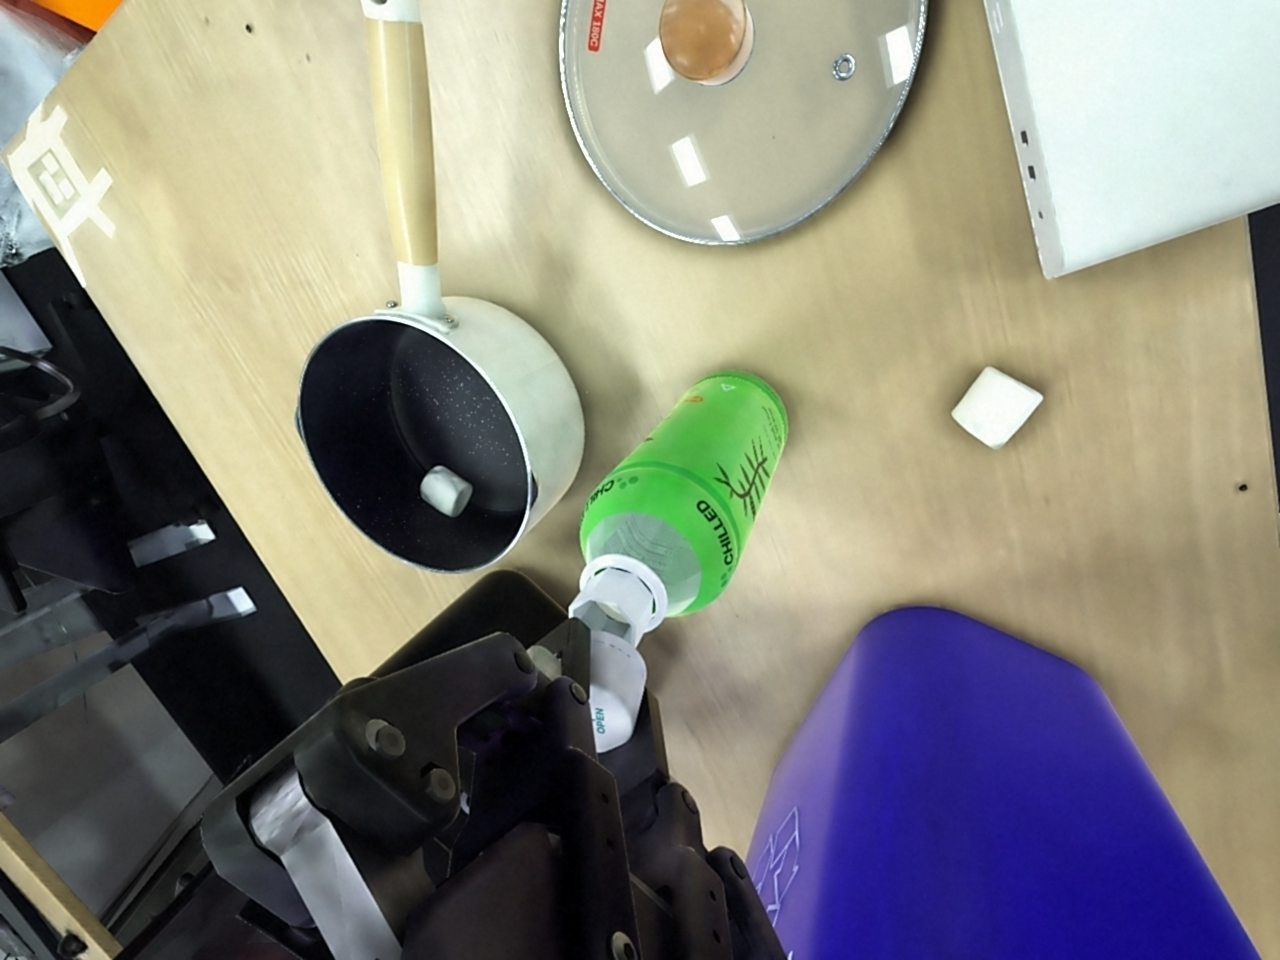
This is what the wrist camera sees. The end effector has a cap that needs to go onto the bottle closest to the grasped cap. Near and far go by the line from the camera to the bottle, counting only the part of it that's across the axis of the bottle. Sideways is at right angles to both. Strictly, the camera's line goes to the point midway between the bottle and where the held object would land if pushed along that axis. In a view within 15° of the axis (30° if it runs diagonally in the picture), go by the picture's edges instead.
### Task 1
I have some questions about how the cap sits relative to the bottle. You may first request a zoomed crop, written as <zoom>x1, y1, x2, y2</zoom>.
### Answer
<zoom>500, 530, 710, 740</zoom>
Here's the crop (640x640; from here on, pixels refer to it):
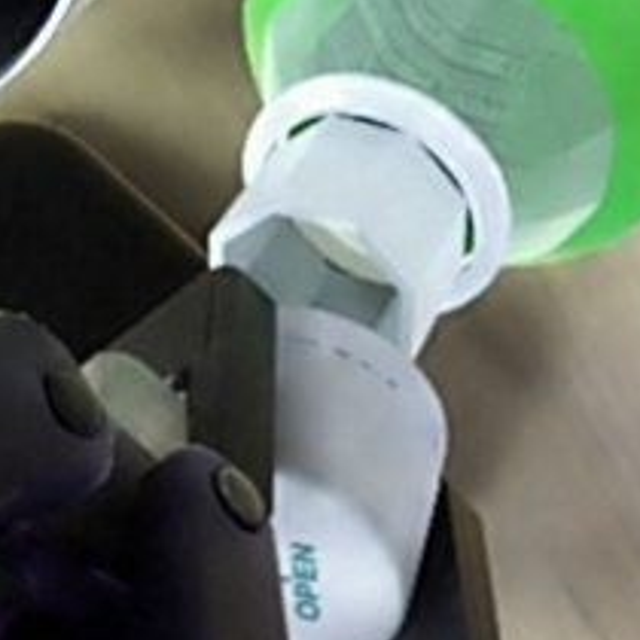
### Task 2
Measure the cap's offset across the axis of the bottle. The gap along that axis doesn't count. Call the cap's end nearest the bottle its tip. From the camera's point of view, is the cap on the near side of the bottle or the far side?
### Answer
The far side.
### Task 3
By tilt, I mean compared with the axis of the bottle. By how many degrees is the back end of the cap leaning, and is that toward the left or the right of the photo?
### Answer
9.1°, toward the right.
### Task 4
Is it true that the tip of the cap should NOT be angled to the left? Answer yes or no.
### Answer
yes
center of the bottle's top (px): (309, 299)
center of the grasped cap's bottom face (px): (305, 414)
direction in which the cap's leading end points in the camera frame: [0.19, -0.47, 0.86]
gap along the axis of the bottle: 0.8 cm
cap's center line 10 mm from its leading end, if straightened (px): (265, 481)
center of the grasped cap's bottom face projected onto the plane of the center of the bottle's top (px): (335, 362)
